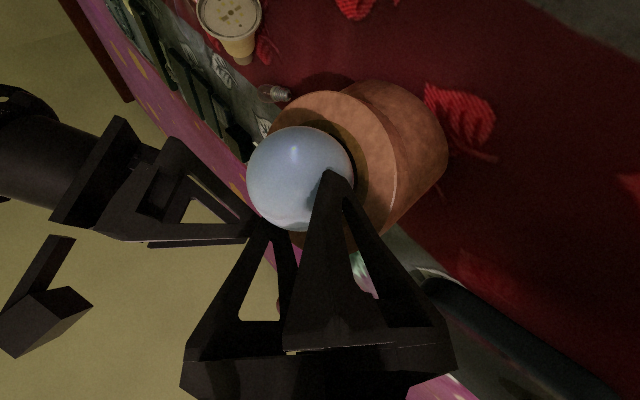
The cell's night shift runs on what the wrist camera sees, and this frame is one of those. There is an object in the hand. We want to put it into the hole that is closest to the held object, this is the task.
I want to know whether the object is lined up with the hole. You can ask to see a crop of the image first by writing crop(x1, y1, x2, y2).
crop(240, 50, 440, 250)
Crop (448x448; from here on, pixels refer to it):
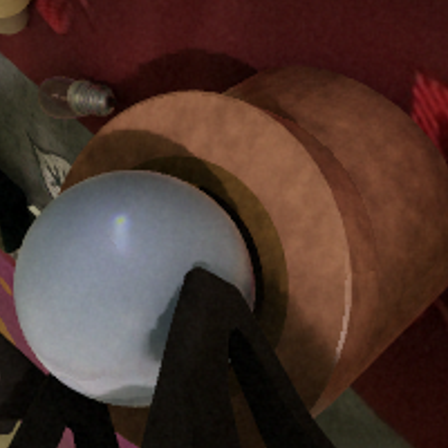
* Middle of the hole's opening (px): (169, 286)
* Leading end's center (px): (163, 285)
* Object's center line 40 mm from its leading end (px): (54, 301)
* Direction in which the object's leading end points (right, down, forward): [0.58, -0.16, 0.80]
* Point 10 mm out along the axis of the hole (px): (148, 288)
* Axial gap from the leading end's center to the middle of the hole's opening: 10 mm
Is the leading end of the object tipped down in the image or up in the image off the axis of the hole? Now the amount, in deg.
Up, 1 degree
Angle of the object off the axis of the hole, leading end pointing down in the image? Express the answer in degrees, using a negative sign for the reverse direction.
-1
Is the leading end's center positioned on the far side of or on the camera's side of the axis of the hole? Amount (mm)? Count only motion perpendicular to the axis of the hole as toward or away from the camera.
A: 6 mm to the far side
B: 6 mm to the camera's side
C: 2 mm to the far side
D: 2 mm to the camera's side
B
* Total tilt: 1 degree
